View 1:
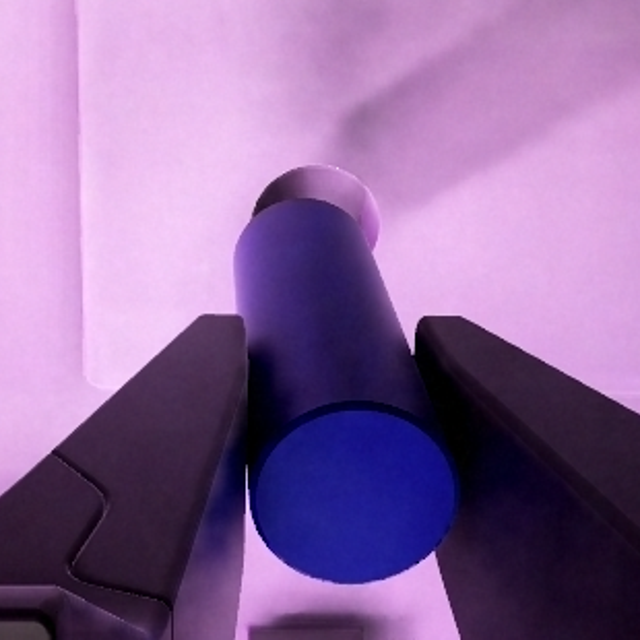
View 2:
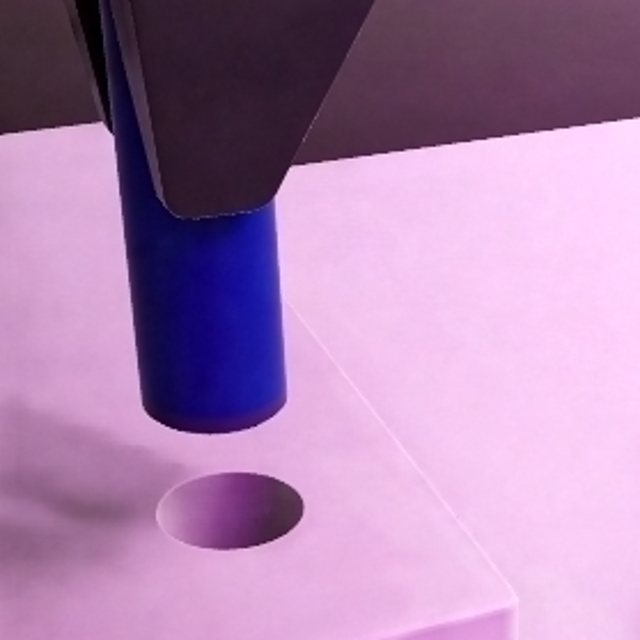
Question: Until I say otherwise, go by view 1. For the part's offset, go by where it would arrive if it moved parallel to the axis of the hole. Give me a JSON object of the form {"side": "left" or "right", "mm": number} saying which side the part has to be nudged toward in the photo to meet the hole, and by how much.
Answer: {"side": "right", "mm": 2.5}

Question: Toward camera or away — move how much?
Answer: 2.5 mm away from the camera.
